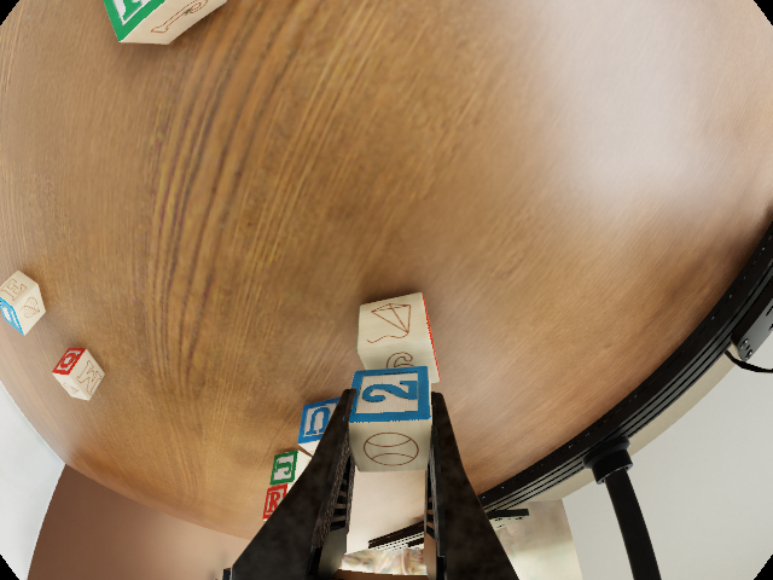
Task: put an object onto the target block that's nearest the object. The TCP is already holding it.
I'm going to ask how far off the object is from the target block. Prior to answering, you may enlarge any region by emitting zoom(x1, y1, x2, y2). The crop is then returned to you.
zoom(280, 290, 500, 510)
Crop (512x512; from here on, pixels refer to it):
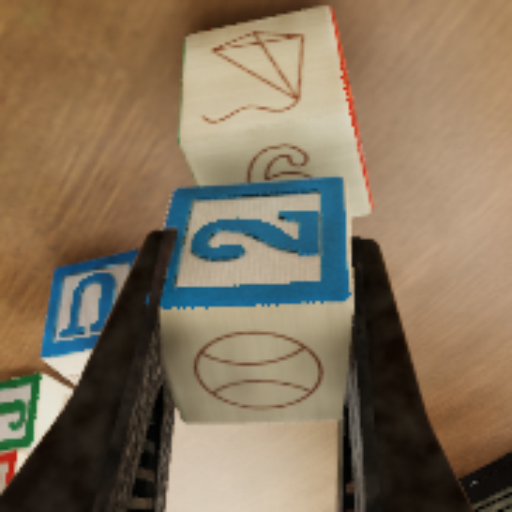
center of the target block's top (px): [281, 183]
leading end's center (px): [268, 244]
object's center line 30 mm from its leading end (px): [258, 371]
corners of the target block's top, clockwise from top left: [175, 143], [351, 108], [374, 216], [222, 243]
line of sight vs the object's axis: 42 degrees
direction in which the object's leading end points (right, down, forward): [0.07, -0.39, 0.92]
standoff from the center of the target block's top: 0.0068 m
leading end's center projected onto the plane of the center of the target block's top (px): [266, 214]
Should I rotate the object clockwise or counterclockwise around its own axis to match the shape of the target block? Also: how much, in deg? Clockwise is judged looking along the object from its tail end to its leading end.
counterclockwise, 6 degrees
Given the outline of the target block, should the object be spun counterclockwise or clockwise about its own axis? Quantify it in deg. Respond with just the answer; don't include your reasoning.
counterclockwise, 6 degrees
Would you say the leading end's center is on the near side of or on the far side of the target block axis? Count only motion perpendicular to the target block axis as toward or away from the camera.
far side
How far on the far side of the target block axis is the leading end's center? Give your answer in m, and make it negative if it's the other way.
0.0090
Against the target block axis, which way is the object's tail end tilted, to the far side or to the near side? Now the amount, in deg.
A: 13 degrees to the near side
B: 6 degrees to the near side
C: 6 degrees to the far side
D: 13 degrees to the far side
A
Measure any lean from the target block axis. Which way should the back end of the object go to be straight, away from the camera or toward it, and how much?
Away from the camera, 13 degrees.
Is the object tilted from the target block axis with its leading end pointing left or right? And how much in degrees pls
right, 5 degrees
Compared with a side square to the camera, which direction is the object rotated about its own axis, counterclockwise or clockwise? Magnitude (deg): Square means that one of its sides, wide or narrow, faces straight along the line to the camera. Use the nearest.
counterclockwise, 11 degrees
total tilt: 14 degrees
